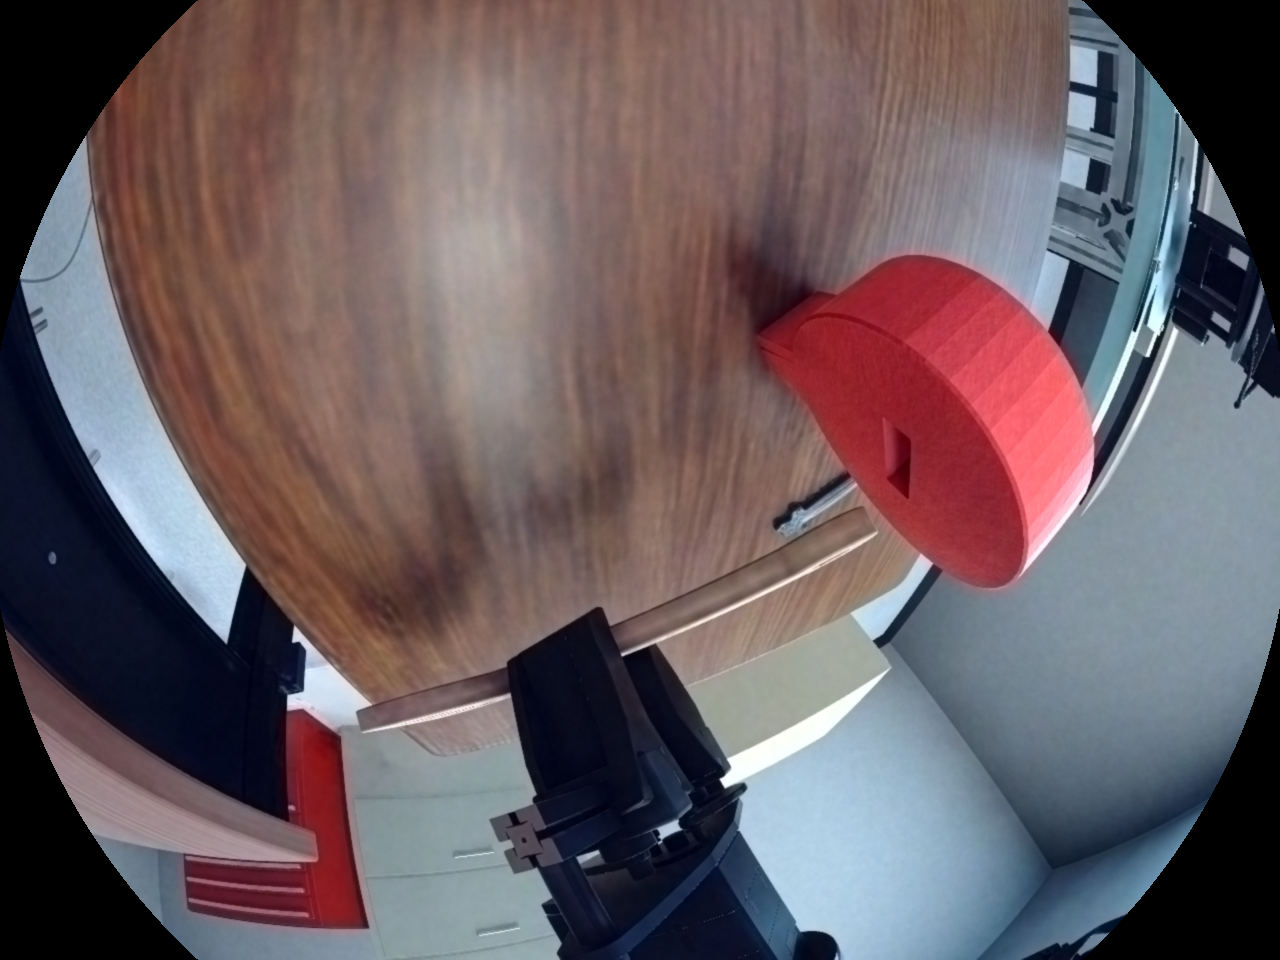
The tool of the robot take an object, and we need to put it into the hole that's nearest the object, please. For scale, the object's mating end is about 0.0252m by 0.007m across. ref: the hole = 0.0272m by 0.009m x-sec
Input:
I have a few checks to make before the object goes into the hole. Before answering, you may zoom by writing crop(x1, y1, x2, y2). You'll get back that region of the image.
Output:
crop(530, 330, 1060, 860)
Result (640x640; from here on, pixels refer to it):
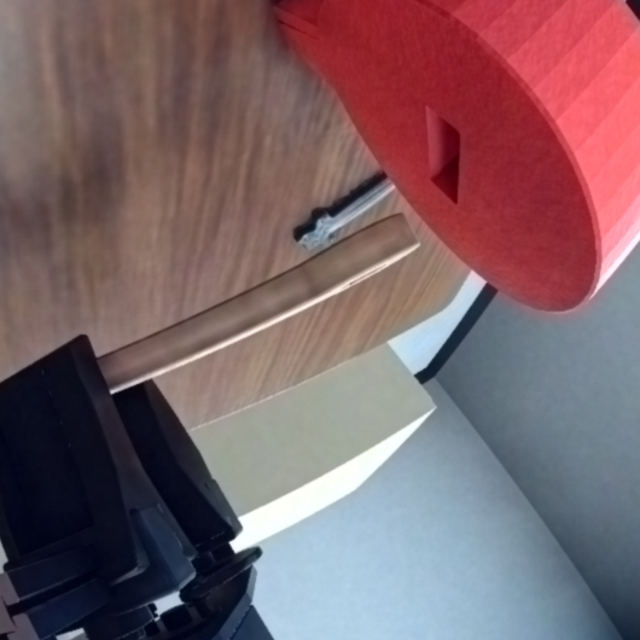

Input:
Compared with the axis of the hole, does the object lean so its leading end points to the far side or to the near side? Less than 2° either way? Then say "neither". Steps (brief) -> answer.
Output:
If it were straight, the object would be seen about 75° from end-on
It's seen about 76° from end-on
Its tail end leans 76 - 75 = 1° to the far side, so its leading end points to the near side
Final answer: neither

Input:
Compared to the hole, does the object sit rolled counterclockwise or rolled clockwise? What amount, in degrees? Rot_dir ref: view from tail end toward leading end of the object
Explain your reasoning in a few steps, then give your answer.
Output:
Across its leading end, its midline runs from [402, 214] to [419, 246]
Matched to the hole, that would run from [402, 216] to [420, 244]
So it's rolled about 19° clockwise
Final answer: Clockwise, 19°

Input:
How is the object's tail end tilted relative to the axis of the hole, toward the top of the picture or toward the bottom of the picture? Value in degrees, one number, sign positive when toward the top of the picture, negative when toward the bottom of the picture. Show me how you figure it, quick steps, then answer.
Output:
Leading end at [411, 230]
50 mm back along its center line: [182, 344]
If it were straight, that would be at [204, 387]
The difference has a component of 48.2 px toward the top of the picture
At about 5.04 px/mm, that's 48.2 / 5.04 = 9.6 mm
Its tail end leans asin(9.6 / 50) = 11° that way, so its leading end points toward the bottom of the picture
Final answer: 11

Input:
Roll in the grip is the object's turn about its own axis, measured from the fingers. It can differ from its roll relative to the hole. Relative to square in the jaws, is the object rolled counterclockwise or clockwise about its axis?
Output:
Clockwise
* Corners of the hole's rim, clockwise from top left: [425, 104], [460, 132], [457, 205], [429, 179]
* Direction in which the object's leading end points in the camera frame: [0.87, -0.45, -0.17]
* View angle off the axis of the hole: 68°
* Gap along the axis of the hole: 14.6 mm
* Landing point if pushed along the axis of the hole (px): [463, 184]
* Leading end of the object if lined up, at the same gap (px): [391, 204]
